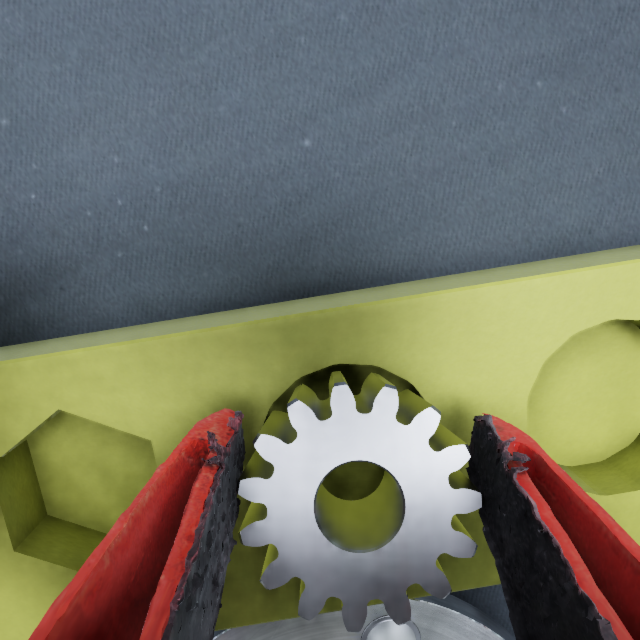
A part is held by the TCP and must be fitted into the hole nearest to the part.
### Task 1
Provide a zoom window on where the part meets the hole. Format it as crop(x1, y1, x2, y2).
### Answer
crop(190, 270, 500, 580)
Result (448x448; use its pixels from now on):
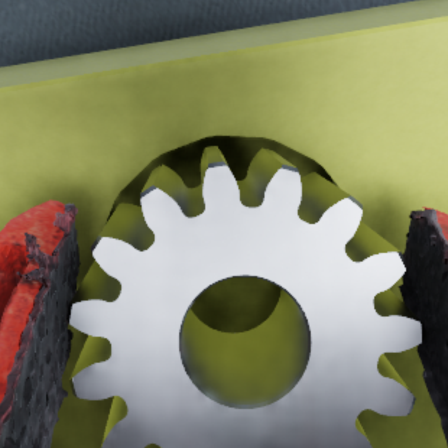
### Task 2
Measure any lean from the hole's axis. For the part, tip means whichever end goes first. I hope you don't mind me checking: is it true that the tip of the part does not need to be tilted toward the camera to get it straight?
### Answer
No
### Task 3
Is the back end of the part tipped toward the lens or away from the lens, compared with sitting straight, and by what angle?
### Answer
Toward the lens, 11°
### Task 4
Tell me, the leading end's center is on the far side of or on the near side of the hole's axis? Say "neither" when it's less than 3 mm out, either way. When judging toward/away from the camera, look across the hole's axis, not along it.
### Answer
neither
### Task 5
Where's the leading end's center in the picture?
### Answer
[232, 283]
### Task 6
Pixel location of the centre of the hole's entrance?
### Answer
[231, 264]
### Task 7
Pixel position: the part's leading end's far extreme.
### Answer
[261, 420]
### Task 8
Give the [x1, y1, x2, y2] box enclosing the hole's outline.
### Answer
[98, 135, 364, 384]
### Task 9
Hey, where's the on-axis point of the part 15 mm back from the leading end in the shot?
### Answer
[239, 313]
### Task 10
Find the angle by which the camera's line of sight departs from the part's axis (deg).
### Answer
15
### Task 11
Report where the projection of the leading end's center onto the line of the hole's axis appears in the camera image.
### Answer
[234, 279]
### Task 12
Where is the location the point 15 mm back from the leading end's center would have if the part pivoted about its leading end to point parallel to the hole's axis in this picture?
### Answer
[243, 335]
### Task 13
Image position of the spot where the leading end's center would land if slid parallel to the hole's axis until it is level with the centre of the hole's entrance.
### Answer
[229, 268]
